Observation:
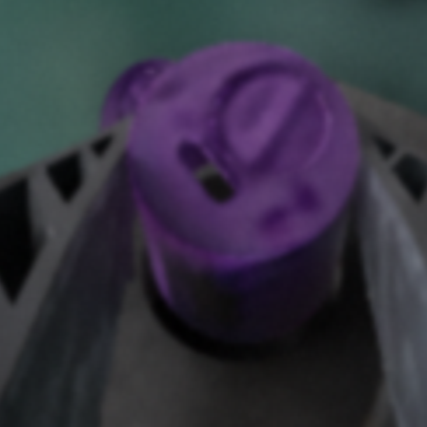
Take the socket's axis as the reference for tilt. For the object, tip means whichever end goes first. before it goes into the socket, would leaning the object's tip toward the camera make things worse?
no
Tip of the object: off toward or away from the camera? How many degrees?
Away, 10.9°
